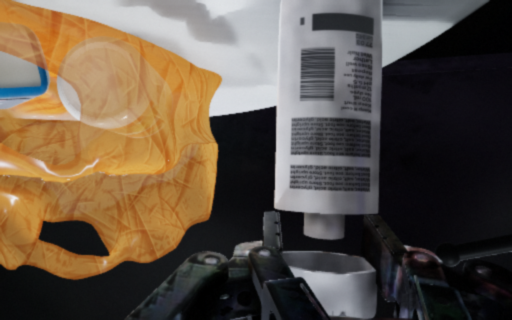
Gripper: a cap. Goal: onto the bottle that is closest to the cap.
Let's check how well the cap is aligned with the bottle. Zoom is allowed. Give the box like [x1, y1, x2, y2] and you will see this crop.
[260, 170, 410, 320]
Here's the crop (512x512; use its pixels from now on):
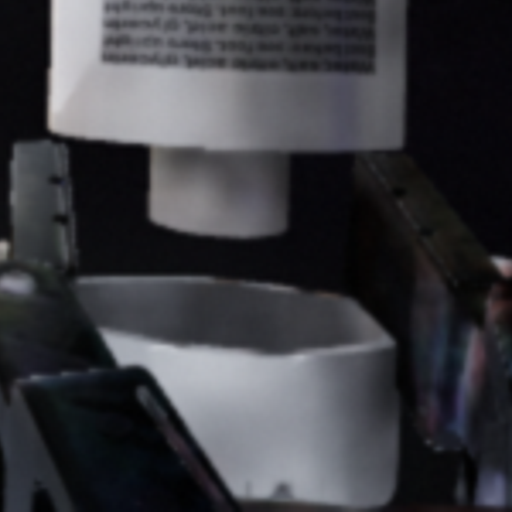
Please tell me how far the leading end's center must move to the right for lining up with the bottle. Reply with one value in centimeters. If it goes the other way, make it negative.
-0.04
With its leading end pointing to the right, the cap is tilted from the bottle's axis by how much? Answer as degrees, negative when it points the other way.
2
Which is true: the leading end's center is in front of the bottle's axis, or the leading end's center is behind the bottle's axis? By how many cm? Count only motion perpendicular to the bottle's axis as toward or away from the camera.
Unclear from this view: probably between 0.90 cm in front and 0.20 cm behind. I'd look again from closer, or from another side.
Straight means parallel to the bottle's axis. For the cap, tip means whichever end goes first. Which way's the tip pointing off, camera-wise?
Toward the camera.
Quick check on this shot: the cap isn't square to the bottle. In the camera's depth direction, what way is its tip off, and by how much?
Toward the camera, 3°
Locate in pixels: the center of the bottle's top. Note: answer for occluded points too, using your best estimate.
(217,223)
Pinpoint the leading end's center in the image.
(218,310)
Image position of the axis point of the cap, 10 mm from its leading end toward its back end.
(213,385)
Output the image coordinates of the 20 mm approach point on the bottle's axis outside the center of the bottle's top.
(213,375)
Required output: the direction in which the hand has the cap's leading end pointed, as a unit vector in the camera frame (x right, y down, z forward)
[0.05, -1.00, -0.03]
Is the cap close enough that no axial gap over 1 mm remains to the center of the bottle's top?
No
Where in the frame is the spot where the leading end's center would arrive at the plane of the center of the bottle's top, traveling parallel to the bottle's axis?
(220,224)
